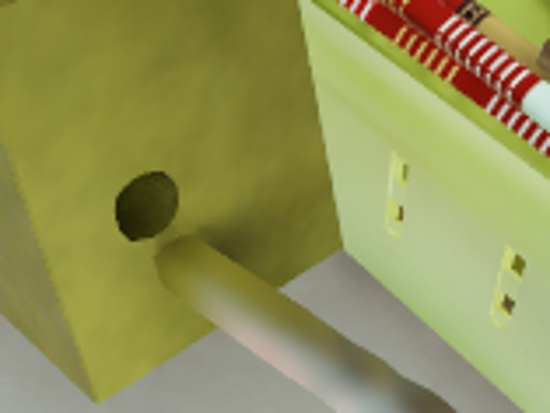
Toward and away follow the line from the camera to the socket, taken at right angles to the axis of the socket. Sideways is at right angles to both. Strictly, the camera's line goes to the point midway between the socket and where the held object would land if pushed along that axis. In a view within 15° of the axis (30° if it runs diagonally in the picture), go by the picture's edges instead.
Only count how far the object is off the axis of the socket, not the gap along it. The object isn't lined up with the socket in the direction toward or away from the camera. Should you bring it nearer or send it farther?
Nearer
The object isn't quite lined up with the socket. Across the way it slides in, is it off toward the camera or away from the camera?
away
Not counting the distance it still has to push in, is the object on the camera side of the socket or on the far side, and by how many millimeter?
On the far side, 6 mm.
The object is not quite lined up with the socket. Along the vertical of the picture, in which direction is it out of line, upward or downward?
Downward
